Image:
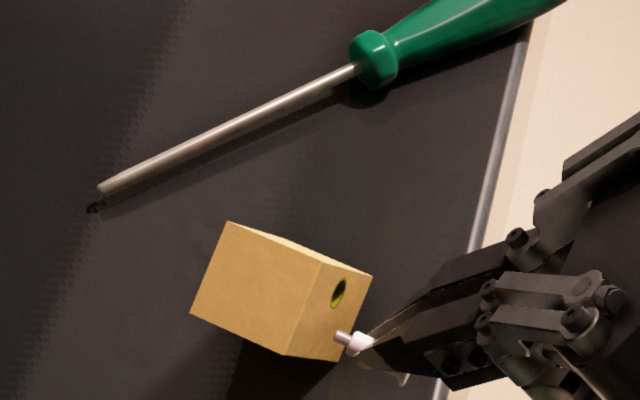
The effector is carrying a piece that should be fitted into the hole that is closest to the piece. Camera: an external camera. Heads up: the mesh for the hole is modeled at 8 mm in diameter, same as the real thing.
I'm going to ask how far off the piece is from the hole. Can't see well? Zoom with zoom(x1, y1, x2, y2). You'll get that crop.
zoom(230, 220, 410, 400)
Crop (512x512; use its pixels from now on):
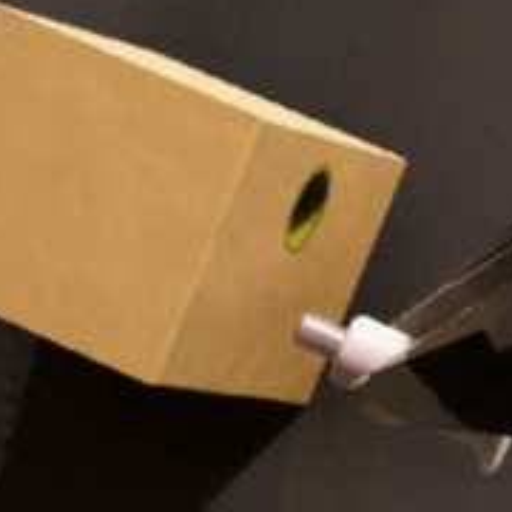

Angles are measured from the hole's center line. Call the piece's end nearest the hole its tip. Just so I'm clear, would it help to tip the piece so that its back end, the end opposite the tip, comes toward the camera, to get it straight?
Yes

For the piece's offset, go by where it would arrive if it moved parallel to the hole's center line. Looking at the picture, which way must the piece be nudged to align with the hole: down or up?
Up
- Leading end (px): (296,326)
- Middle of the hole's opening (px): (308,208)
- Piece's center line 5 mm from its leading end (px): (342,346)
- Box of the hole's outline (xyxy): [288, 170, 328, 246]
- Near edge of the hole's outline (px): (296,202)
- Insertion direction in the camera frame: [-0.86, -0.36, 0.35]
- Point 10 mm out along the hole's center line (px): (396,246)
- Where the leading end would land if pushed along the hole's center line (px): (262,310)
